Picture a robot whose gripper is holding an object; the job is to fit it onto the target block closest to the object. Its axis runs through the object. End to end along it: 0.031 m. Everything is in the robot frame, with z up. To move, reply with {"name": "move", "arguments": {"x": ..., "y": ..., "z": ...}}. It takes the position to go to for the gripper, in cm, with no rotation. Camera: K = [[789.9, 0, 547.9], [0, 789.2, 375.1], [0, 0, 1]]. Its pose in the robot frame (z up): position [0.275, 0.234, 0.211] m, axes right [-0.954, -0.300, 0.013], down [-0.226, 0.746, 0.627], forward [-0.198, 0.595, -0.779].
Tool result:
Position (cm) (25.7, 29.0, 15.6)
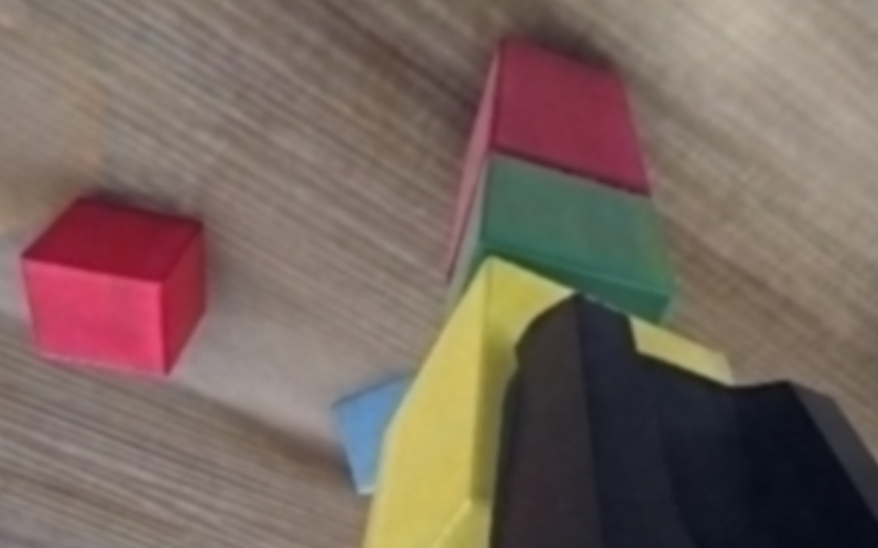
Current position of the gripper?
(25.7, 29.0, 15.6)
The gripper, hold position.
{"name": "move", "arguments": {"x": 25.7, "y": 29.0, "z": 15.6}}
